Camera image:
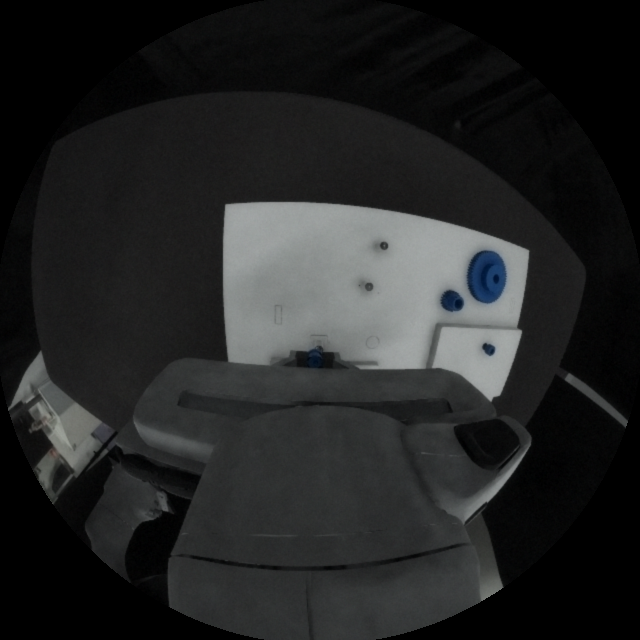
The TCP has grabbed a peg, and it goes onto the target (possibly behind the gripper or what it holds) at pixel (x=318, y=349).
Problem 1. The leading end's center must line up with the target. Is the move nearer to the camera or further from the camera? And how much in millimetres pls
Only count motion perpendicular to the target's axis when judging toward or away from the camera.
further, 2.2 mm
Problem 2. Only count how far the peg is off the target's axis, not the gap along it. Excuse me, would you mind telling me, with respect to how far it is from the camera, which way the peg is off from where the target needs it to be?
Too near the camera
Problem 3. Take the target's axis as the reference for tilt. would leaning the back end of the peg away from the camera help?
yes
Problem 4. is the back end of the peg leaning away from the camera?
no
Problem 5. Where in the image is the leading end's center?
(314, 356)
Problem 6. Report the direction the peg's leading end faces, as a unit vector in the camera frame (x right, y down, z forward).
[-0.04, -0.20, 0.98]
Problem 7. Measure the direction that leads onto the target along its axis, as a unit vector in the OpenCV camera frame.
[-0.02, -0.28, 0.96]
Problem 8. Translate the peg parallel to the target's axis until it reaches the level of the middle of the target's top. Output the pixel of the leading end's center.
(314, 347)
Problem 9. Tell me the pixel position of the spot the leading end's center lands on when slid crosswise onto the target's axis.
(319, 358)
